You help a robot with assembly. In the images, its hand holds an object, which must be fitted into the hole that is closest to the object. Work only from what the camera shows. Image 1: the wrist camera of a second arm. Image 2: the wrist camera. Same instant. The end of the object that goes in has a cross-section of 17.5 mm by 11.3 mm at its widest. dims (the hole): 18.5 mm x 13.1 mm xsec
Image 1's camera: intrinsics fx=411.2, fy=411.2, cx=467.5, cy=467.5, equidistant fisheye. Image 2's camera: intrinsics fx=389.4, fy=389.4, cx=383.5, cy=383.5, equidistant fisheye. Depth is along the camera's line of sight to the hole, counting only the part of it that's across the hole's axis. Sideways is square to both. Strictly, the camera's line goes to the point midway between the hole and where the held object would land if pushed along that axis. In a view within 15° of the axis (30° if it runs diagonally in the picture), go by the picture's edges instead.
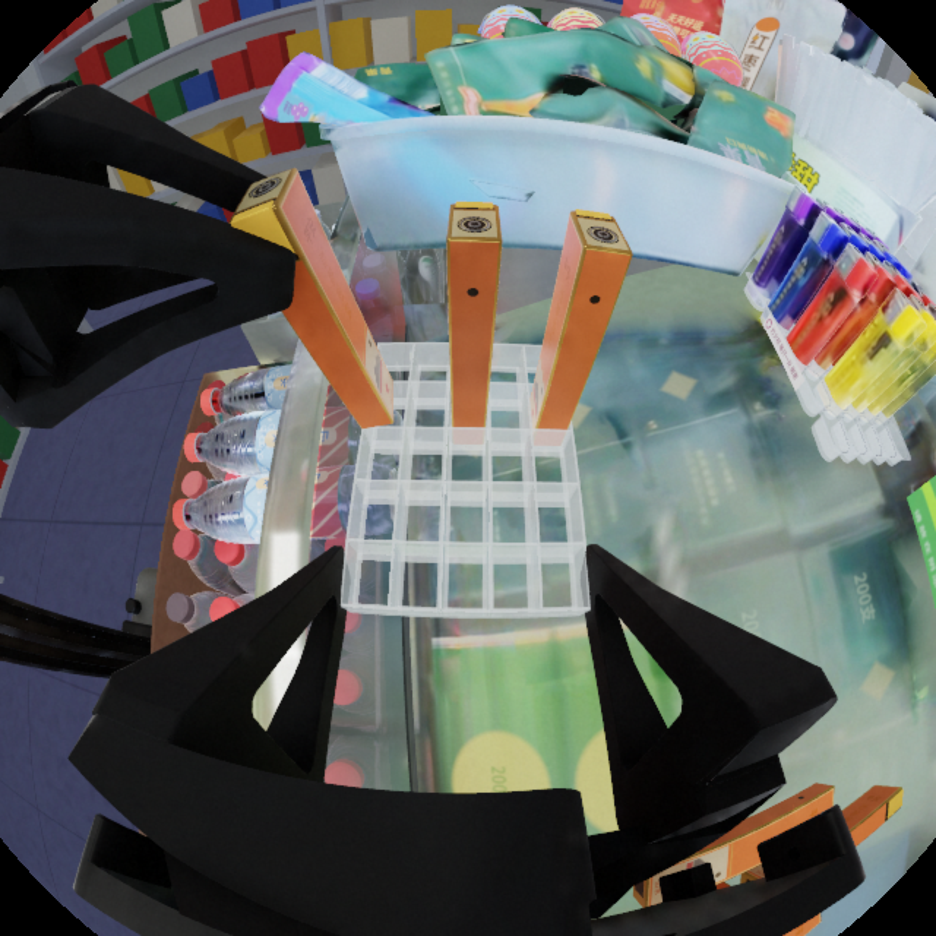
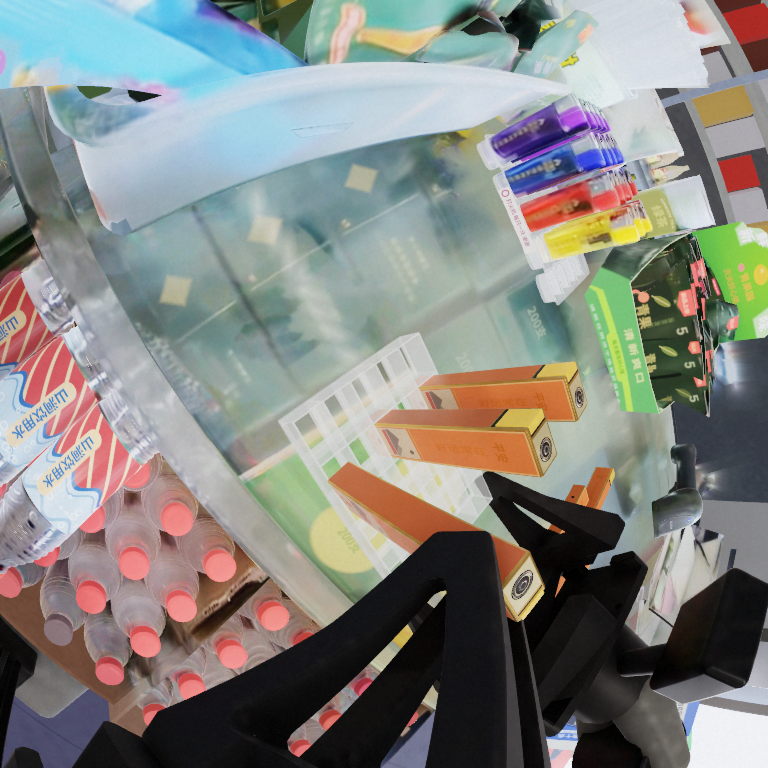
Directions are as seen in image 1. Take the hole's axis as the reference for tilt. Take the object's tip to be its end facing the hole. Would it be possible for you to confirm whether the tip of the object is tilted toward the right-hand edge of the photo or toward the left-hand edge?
It is tilted toward the right-hand edge.
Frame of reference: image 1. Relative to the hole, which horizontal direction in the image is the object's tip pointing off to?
Right
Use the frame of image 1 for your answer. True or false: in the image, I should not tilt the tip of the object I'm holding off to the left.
False
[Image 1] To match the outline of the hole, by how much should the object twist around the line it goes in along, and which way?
Clockwise, 6.6°.
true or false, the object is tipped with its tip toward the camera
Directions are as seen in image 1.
false
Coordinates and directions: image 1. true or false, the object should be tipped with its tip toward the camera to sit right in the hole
true
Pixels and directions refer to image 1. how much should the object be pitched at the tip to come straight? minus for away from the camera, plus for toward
+1.7°
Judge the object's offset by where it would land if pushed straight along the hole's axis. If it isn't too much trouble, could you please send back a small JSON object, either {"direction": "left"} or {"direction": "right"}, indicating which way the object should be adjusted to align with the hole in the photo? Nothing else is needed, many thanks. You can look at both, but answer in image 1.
{"direction": "right"}
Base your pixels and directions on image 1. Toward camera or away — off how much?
1.8 mm toward the camera.
